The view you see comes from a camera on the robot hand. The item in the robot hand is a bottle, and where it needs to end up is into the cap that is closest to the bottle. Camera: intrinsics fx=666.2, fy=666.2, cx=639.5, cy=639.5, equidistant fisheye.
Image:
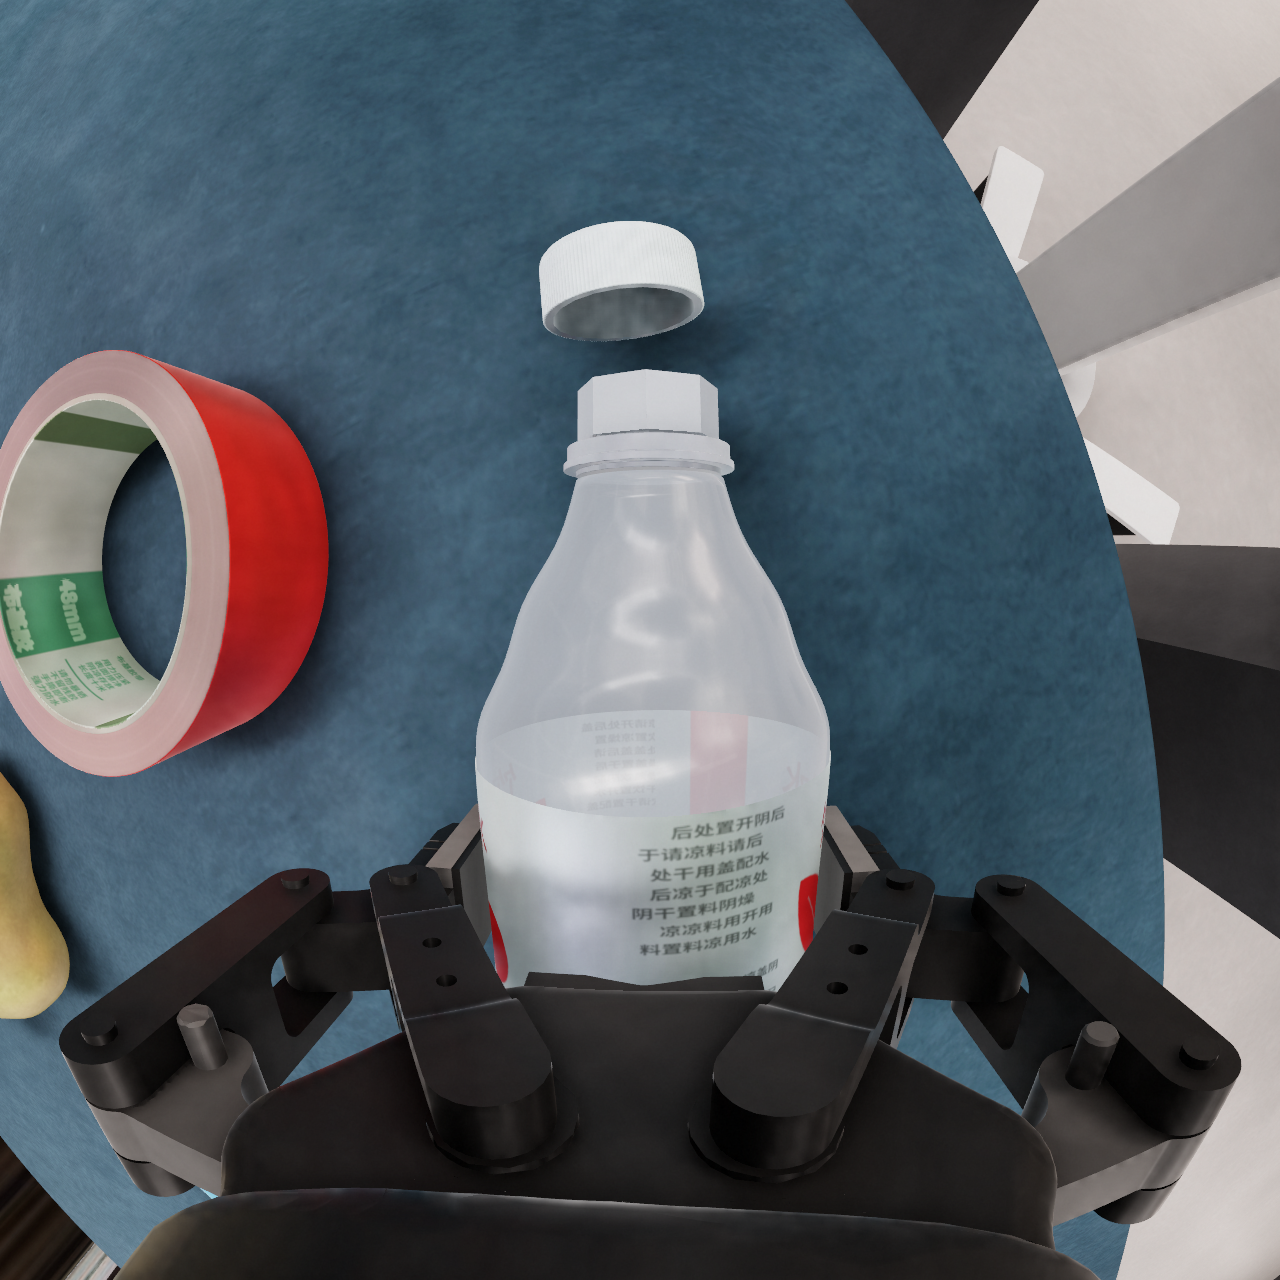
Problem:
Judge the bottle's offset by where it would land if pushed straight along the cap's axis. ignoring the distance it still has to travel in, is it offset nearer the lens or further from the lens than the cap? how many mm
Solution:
nearer the lens, 1.8 mm
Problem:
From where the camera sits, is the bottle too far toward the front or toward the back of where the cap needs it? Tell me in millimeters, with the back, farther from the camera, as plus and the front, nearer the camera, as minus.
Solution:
-1.8 mm
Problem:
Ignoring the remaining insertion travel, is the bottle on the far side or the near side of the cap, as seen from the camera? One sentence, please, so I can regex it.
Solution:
It is on the near side.
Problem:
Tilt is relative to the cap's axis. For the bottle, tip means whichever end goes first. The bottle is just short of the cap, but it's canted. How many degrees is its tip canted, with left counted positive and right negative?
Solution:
-6°
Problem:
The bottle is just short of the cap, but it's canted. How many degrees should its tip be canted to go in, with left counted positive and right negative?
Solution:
+6°
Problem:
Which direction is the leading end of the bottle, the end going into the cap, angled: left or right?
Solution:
right
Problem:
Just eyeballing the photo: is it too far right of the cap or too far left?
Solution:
It's too far right.
